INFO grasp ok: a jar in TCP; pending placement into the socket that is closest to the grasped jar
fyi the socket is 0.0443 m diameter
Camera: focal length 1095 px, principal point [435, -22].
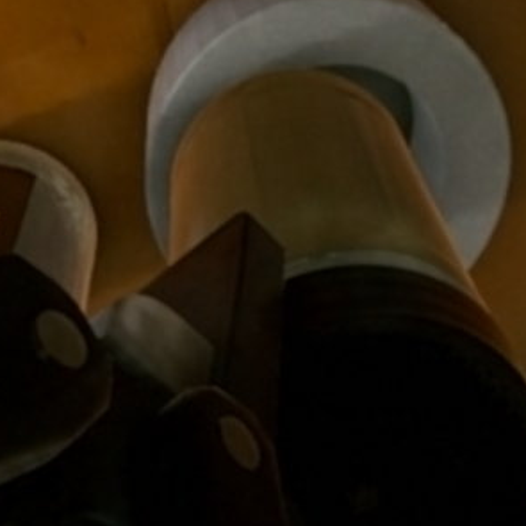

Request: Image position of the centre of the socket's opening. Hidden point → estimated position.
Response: [335, 174]

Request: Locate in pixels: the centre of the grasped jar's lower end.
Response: [291, 175]

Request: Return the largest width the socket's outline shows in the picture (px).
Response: 231

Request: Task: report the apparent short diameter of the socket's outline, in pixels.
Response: 211

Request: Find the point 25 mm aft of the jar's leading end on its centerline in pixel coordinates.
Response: [304, 236]

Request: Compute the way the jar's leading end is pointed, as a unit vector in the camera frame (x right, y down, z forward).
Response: [-0.21, -0.23, 0.95]

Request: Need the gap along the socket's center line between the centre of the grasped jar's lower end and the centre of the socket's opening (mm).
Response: 4.8

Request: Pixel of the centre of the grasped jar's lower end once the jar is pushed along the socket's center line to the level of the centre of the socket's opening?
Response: [288, 166]

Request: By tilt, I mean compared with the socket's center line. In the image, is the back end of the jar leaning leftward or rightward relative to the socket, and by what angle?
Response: Leftward, 2°

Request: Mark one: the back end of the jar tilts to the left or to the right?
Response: left

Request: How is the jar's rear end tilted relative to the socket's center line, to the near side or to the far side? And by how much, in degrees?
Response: 2° to the far side

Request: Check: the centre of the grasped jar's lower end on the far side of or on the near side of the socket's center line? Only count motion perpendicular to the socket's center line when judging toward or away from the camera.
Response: near side

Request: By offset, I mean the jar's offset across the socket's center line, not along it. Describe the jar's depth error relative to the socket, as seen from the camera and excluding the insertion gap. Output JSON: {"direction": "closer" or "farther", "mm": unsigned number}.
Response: {"direction": "closer", "mm": 5.0}
